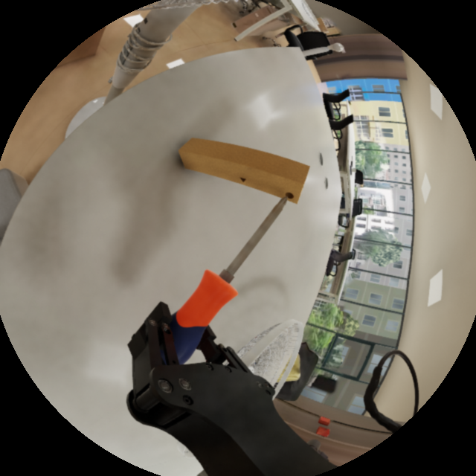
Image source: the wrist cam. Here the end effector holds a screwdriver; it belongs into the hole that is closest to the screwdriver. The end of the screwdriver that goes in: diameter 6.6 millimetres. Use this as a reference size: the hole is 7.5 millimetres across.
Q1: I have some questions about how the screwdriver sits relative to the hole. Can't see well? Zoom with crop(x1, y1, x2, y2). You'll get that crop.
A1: crop(220, 150, 320, 250)
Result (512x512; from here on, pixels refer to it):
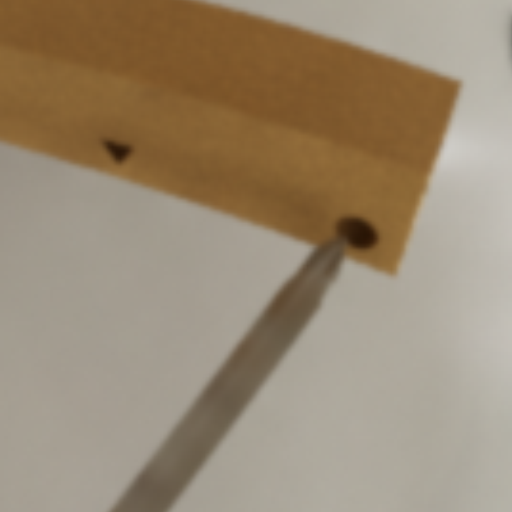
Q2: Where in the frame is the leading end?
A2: (343, 239)
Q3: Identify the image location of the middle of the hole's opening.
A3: (356, 233)
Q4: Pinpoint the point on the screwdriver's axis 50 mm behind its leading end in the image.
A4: (158, 486)
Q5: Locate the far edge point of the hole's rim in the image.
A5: (350, 246)
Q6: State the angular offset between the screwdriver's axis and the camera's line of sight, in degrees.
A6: 59°
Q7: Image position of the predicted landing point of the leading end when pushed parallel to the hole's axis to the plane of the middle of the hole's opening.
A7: (350, 221)
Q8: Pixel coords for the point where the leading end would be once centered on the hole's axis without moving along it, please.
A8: (348, 250)
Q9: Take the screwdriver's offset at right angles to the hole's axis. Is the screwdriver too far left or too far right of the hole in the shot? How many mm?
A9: Left, 2 mm
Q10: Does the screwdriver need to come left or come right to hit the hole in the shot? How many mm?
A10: Right, 2 mm
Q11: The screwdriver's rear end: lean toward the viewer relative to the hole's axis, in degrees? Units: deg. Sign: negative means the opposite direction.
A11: -8
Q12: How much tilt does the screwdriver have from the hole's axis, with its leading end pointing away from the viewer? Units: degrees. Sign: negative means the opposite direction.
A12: -8
